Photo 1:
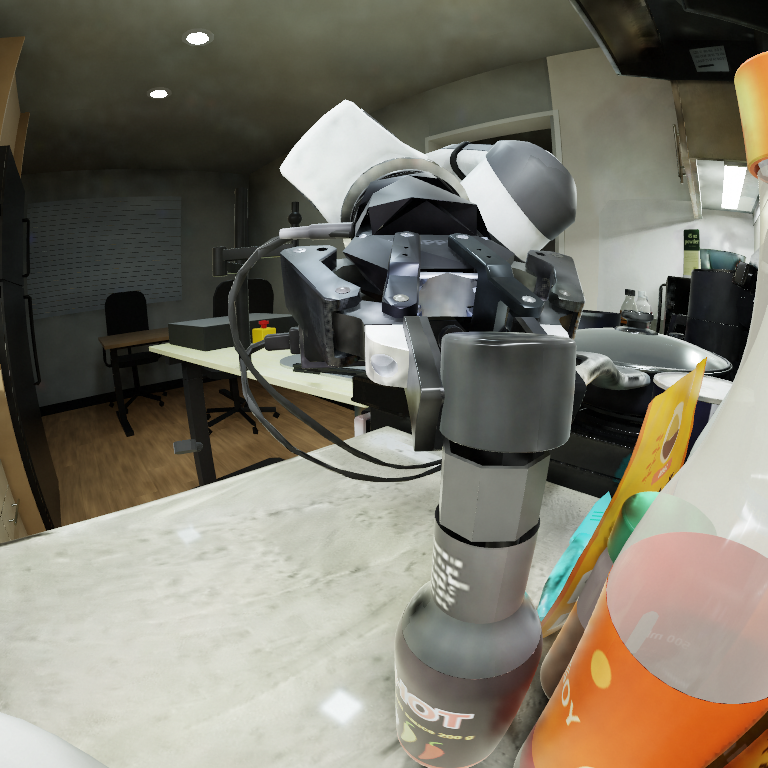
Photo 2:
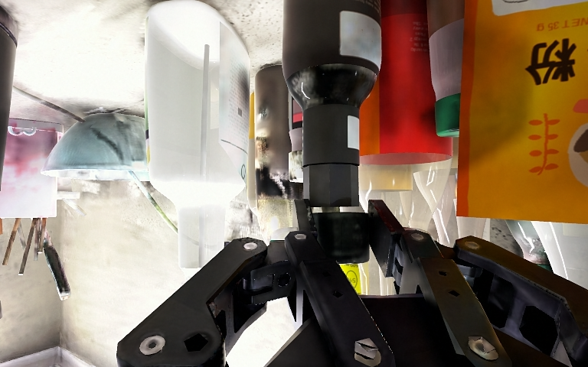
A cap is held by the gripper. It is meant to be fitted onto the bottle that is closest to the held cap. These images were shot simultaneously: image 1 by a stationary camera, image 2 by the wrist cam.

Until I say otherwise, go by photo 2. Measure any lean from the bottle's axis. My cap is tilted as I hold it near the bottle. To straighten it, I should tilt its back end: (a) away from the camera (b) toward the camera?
a
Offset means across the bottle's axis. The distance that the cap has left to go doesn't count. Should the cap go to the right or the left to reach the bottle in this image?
The left
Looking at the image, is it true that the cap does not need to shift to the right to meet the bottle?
Yes
